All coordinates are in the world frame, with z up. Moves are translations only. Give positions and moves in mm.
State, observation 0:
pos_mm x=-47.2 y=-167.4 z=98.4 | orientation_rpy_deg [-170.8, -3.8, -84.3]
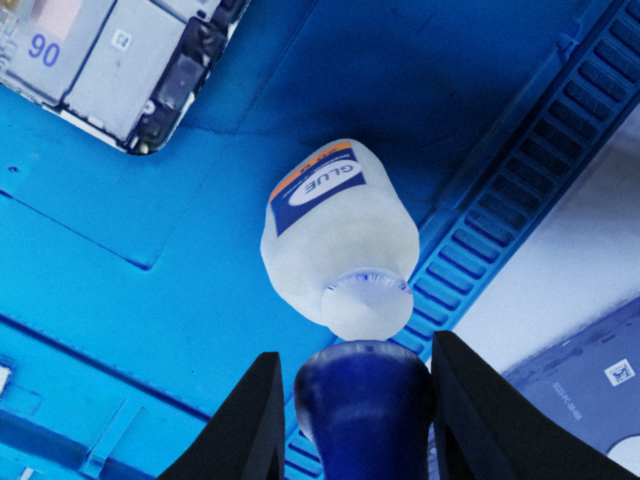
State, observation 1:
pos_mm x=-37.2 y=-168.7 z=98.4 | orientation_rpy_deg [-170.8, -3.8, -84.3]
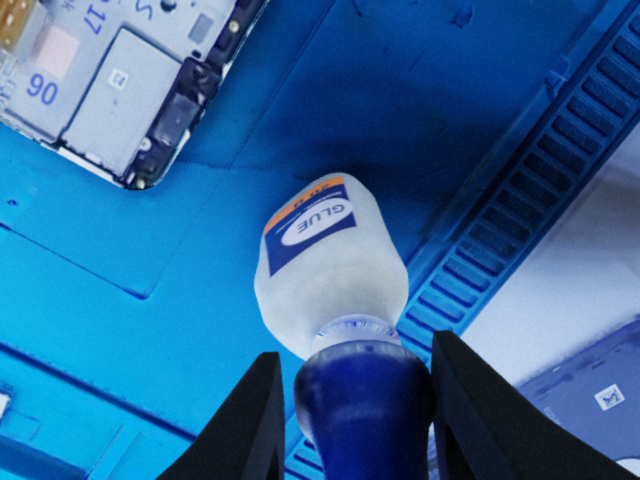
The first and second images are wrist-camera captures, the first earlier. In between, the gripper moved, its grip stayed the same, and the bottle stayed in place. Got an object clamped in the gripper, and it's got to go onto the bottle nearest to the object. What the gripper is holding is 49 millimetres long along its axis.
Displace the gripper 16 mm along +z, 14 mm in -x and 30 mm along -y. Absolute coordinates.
x=-51.2 y=-198.7 z=114.4

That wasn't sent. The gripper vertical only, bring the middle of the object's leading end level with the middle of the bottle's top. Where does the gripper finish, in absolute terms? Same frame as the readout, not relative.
x=-37.2 y=-168.7 z=77.0

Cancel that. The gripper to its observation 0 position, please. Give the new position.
x=-47.2 y=-167.4 z=98.4
